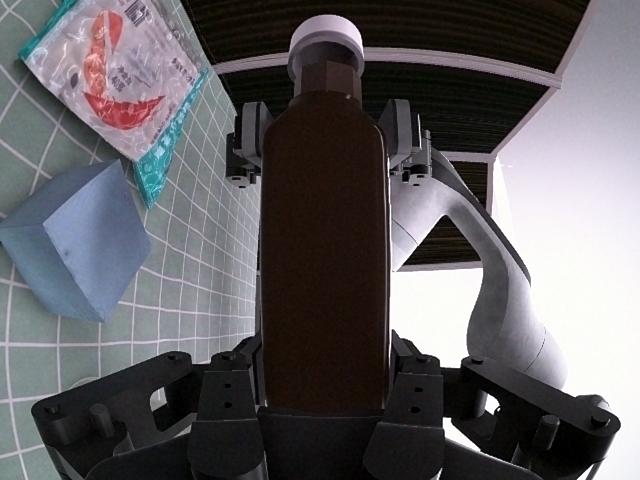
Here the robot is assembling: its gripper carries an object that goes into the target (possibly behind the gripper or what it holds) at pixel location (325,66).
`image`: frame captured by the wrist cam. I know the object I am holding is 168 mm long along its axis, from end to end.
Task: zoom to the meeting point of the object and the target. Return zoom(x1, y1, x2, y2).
zoom(100, 0, 490, 390)
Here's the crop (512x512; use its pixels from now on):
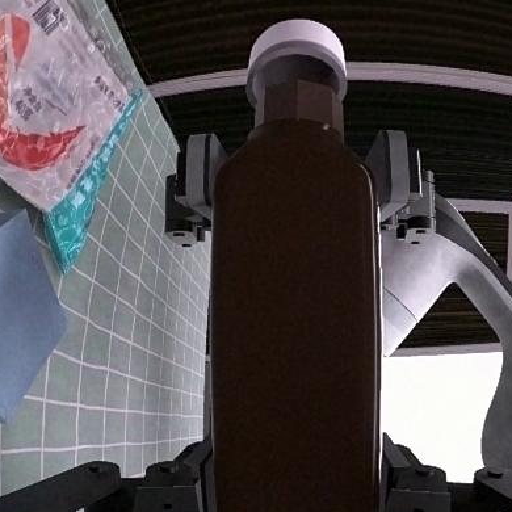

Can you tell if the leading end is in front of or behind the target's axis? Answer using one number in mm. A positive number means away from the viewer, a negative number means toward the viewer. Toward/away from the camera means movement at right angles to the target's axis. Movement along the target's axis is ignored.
0.5

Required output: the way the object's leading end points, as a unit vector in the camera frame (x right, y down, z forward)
[0.01, -1.00, 0.02]

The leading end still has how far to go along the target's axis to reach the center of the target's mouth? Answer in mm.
8.8 mm

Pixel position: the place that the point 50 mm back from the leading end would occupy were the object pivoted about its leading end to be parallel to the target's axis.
(301, 224)

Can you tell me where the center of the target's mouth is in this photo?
(296, 87)

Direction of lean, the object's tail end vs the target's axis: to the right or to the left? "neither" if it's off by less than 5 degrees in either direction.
neither

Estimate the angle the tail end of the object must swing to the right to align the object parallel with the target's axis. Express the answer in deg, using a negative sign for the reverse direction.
1

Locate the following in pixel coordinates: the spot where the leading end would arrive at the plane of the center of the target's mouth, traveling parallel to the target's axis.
(298, 88)

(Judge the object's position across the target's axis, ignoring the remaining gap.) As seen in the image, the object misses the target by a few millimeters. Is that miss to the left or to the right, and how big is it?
To the right, 0.9 mm

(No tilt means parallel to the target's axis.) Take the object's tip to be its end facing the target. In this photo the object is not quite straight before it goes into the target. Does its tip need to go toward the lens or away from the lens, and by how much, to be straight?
Away from the lens, 14°

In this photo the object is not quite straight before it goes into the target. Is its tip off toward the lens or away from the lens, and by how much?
Toward the lens, 14°

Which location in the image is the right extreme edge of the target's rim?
(340, 87)

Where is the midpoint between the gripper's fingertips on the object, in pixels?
(298, 462)
